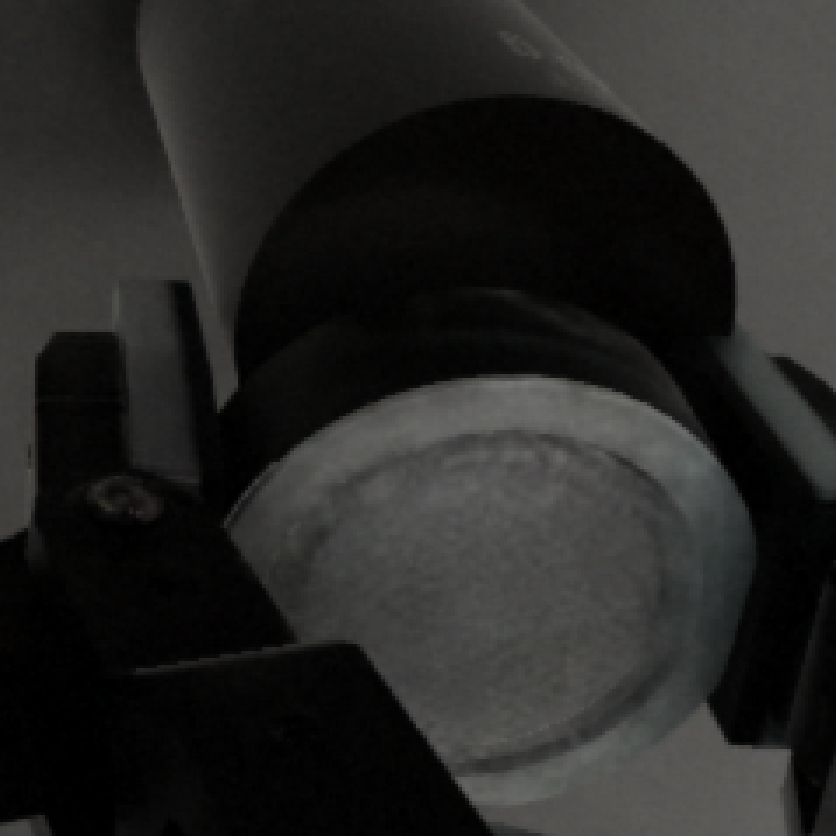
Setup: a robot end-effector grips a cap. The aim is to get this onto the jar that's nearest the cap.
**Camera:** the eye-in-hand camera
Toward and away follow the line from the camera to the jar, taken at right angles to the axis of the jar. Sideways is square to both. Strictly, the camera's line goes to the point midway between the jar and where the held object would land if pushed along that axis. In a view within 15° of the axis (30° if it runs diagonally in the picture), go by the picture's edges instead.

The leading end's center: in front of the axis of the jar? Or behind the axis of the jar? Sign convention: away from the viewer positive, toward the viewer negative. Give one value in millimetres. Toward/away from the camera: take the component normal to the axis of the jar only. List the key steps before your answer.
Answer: Leading end at [439, 509], jar at [483, 332]
Gap along the axis ≈ 8.8 mm
Pushed straight on, it lands at [414, 455]
Its miss has a component of 81.1 px away from the viewer
Scale that way ≈ 10.56 px/mm
Offset = 81.1 / 10.56 = 7.7 mm
Answer: 7.7
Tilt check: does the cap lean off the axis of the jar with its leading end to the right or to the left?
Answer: Right
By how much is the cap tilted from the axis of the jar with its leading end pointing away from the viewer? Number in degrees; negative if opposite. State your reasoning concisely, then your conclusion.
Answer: If it were straight, the cap would be seen about 34° from end-on
It's seen about 39° from end-on
Its tail end leans 39 - 34 = 5° away from the viewer, so its leading end points toward the viewer
Answer: -5
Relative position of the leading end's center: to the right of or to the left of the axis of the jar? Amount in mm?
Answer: Left, 9.5 mm
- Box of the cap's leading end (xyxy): [183, 289, 700, 701]
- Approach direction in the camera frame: [0.01, -0.42, 0.91]
